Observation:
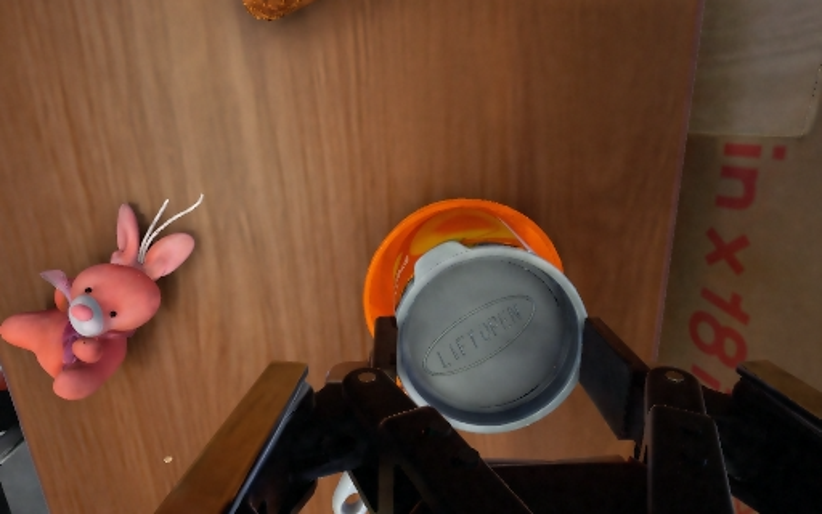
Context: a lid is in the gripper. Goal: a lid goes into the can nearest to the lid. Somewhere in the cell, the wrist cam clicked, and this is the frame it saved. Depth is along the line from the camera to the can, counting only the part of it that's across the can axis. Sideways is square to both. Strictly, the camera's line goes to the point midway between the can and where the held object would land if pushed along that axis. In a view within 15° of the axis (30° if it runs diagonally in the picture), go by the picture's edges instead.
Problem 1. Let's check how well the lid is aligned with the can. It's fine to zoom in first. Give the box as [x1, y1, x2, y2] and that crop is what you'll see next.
[360, 190, 670, 500]
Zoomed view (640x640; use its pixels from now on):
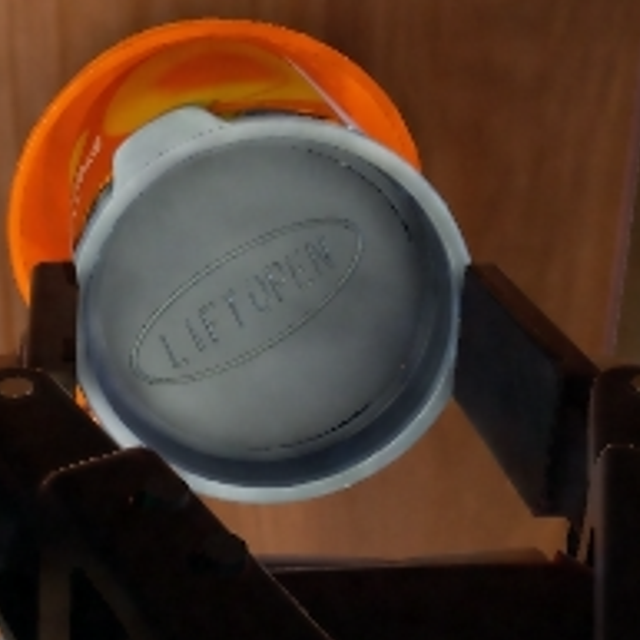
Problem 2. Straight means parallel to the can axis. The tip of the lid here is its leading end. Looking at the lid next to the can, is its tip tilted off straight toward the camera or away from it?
Its tip is tilted off away from the camera.
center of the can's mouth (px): [247, 271]
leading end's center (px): [260, 299]
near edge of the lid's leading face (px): [193, 139]
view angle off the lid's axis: 23.2°
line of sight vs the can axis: 27.1°
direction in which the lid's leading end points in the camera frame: [-0.03, -0.20, 0.98]
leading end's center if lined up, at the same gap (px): [259, 301]
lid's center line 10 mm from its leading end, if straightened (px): [271, 327]
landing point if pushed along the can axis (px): [247, 268]
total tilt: 5.9°
